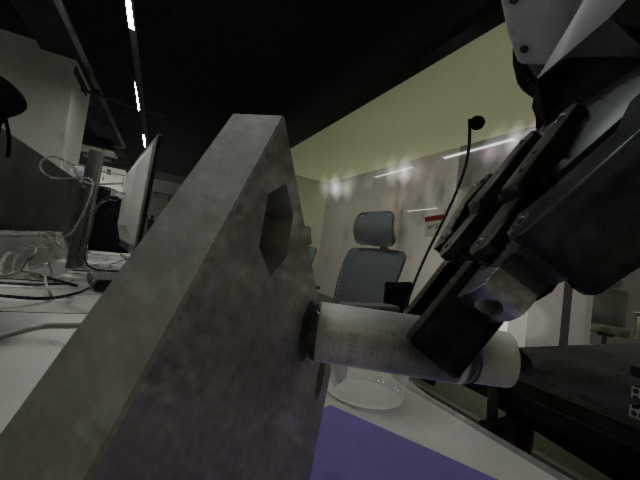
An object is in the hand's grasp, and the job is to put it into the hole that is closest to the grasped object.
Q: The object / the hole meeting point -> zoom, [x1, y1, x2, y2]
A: [200, 110, 560, 470]
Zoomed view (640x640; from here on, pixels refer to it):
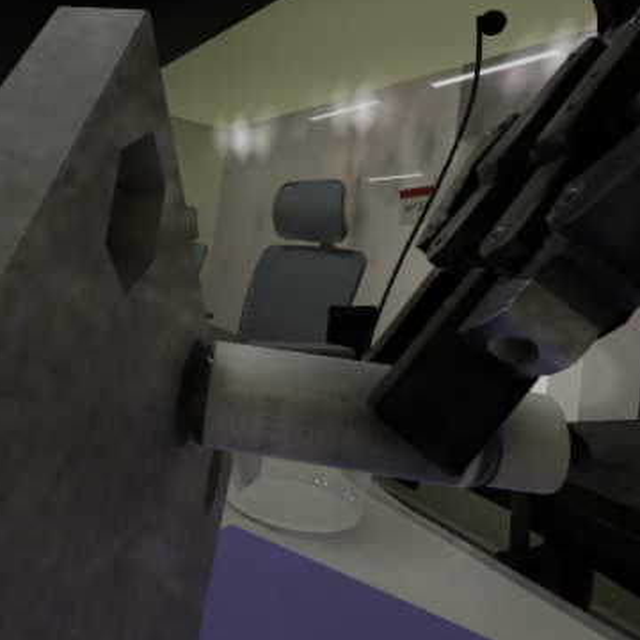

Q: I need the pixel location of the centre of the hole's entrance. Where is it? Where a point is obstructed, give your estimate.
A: (190, 392)

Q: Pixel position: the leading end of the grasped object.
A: (198, 390)

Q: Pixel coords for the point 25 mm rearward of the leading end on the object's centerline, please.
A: (306, 407)

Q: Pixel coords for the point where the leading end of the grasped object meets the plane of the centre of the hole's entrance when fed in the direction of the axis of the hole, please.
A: (191, 389)

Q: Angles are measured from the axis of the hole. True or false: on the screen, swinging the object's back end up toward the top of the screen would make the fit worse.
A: True

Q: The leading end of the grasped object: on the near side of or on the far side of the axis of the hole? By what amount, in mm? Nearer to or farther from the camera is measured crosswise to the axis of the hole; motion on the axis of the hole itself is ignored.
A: 0.0 mm

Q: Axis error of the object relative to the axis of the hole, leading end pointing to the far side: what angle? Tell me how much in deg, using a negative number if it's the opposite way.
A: -6
